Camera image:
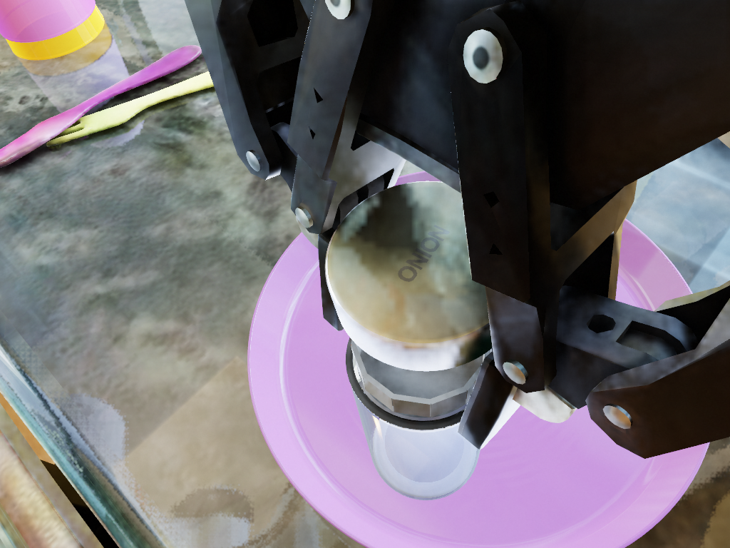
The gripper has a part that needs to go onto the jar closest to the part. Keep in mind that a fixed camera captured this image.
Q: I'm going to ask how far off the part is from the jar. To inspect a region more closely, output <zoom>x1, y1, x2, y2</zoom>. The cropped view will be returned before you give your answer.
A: <zoom>180, 150, 540, 510</zoom>
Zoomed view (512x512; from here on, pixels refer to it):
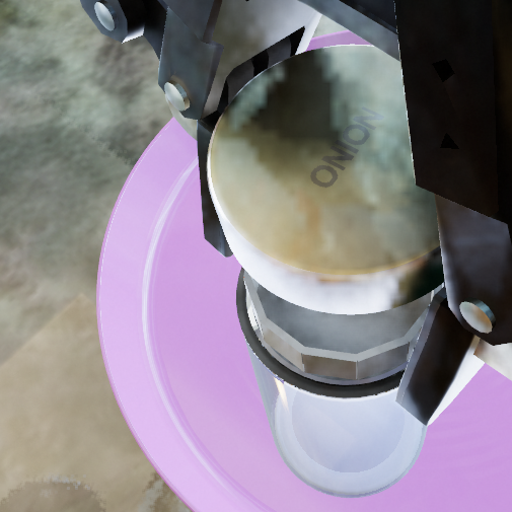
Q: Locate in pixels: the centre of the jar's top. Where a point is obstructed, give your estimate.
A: (343, 266)
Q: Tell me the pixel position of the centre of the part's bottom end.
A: (349, 192)
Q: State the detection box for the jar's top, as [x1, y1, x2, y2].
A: [245, 184, 444, 360]
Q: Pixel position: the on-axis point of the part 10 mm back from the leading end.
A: (346, 158)
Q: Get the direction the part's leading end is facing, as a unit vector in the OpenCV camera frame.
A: [0.13, 0.54, 0.83]
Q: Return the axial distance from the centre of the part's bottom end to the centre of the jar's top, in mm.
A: 22.3
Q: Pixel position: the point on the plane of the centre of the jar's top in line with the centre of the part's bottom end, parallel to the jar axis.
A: (350, 258)
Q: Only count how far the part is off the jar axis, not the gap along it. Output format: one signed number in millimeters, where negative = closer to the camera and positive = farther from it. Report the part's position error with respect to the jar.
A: 1.7
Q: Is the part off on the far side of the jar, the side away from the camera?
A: Yes
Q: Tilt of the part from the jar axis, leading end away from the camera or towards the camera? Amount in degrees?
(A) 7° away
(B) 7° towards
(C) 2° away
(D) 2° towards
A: C
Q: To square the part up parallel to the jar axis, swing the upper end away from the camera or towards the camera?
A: away
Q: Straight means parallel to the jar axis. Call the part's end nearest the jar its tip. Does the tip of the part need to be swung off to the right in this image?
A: No.
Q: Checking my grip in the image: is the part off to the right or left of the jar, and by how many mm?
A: Right, 1.4 mm
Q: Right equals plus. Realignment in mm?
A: -1.4 mm
